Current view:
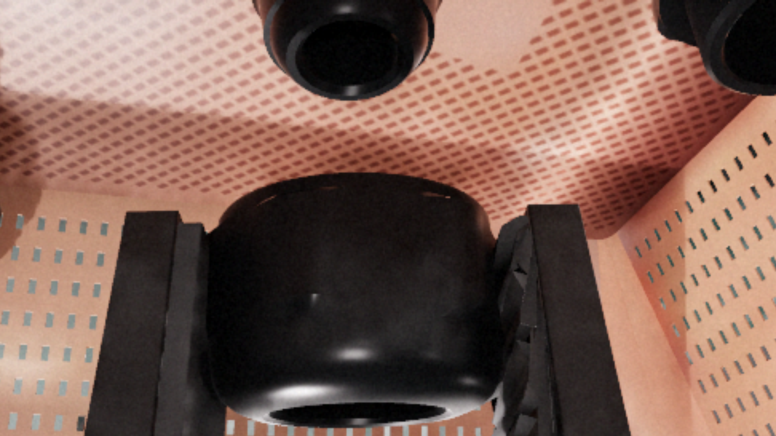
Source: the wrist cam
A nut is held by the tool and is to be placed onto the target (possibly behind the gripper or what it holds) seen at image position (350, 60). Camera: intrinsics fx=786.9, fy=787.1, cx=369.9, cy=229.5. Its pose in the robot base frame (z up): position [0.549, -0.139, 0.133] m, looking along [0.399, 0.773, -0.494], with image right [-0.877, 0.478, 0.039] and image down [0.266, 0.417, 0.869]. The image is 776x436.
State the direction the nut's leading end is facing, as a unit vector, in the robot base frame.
[-0.08, -0.13, -0.99]
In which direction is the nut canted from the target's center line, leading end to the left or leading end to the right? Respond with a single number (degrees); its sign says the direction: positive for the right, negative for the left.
+1
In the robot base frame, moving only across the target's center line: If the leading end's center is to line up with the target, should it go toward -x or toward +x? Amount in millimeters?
-x, 1.9 mm
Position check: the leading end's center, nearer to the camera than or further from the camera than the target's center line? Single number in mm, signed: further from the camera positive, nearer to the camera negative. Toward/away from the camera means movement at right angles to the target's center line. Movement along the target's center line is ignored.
+3.5
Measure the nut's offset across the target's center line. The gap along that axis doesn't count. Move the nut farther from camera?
No
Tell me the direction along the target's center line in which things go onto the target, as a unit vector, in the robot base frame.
[0.00, 0.00, -1.00]
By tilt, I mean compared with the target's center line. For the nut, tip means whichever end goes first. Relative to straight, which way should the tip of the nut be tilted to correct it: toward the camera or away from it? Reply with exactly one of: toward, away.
away
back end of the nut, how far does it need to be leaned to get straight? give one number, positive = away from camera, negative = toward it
-9°
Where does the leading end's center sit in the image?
x=354, y=227
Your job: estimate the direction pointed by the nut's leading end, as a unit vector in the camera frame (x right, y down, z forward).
[-0.03, -0.94, 0.35]
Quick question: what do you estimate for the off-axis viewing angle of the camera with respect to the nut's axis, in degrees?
69°
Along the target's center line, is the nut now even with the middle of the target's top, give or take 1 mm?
no
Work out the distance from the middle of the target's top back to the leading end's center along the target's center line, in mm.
28.1 mm
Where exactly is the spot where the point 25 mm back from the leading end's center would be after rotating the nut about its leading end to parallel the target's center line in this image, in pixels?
x=359, y=397
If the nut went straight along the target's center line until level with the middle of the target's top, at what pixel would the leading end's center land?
x=349, y=75
